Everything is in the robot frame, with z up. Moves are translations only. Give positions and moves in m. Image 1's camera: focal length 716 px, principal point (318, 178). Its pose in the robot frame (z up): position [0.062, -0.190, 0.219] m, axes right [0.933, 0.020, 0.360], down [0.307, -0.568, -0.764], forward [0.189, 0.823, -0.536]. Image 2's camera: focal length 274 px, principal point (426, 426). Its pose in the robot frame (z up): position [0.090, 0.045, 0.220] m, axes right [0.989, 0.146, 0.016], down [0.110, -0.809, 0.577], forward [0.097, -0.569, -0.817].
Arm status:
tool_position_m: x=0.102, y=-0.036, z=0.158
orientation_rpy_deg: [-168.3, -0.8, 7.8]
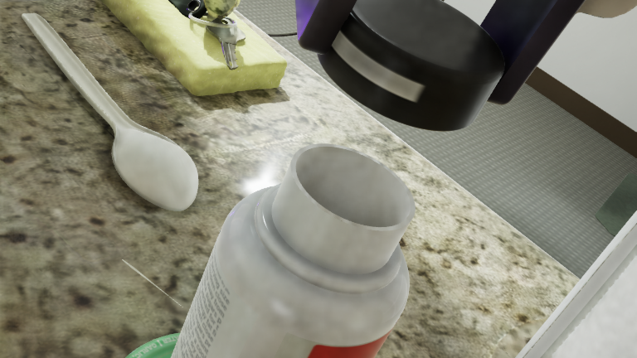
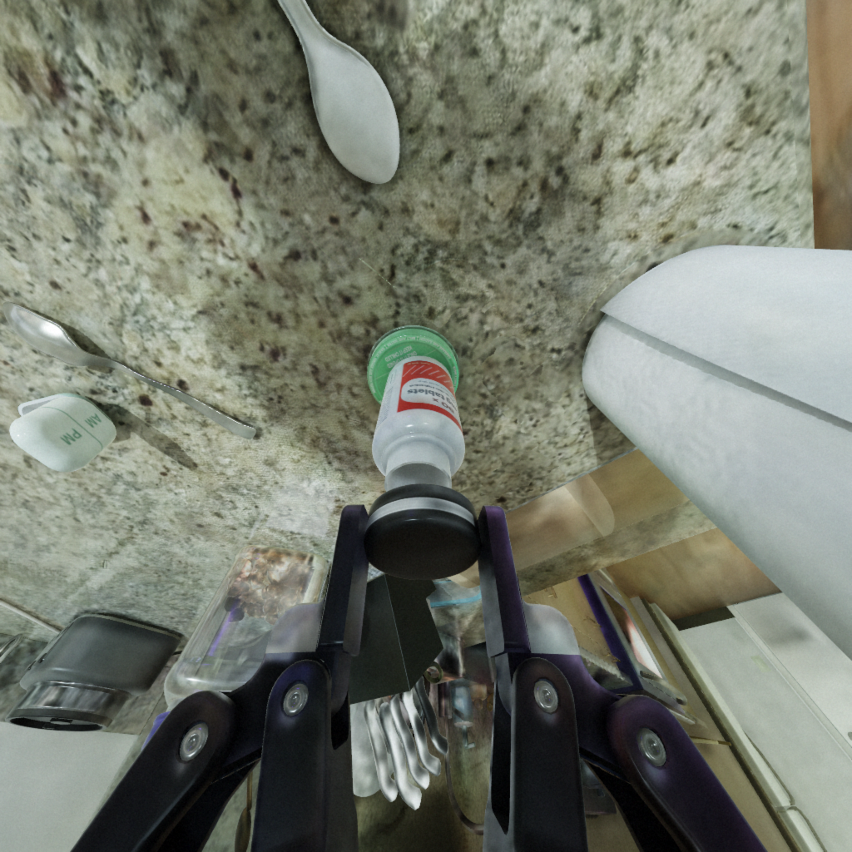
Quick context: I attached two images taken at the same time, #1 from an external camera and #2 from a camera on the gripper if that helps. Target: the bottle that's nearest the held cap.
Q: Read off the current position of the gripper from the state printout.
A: x=0.102, y=-0.036, z=0.158
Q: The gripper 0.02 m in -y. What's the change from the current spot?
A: x=0.000, y=-0.020, z=0.000
